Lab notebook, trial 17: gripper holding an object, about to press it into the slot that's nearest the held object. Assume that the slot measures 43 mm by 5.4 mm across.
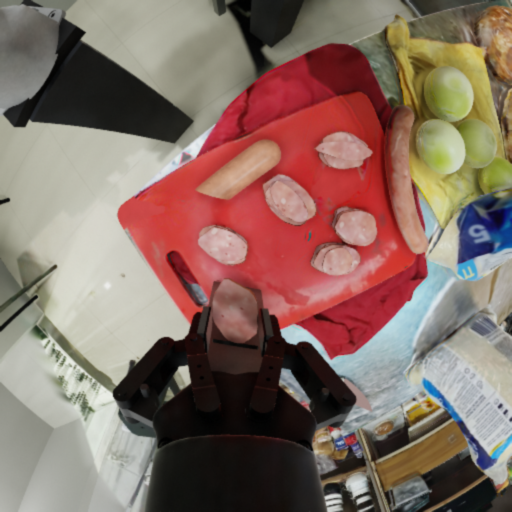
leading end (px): (236, 342)
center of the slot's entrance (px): (235, 344)

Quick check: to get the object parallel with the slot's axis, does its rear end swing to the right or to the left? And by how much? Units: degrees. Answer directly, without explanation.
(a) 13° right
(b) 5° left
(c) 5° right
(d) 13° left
a

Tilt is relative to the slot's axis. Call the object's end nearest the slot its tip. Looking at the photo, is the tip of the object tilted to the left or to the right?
To the right.
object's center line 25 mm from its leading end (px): (235, 320)
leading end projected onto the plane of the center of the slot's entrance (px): (235, 345)

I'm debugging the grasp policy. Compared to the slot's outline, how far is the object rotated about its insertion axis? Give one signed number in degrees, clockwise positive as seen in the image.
18°

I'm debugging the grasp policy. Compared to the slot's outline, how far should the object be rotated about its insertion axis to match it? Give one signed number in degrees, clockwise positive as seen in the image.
-18°

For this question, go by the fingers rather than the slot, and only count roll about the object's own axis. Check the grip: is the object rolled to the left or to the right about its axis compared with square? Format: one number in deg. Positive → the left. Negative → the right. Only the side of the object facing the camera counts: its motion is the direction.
19
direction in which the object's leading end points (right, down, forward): [0.00, 0.93, 0.38]
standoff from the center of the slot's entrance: 4 mm

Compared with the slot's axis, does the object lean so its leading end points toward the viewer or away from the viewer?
away

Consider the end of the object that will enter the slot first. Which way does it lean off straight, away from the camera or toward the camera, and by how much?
Away from the camera, 3°
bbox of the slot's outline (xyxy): [212, 339, 258, 349]
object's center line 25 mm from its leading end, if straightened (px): (241, 320)
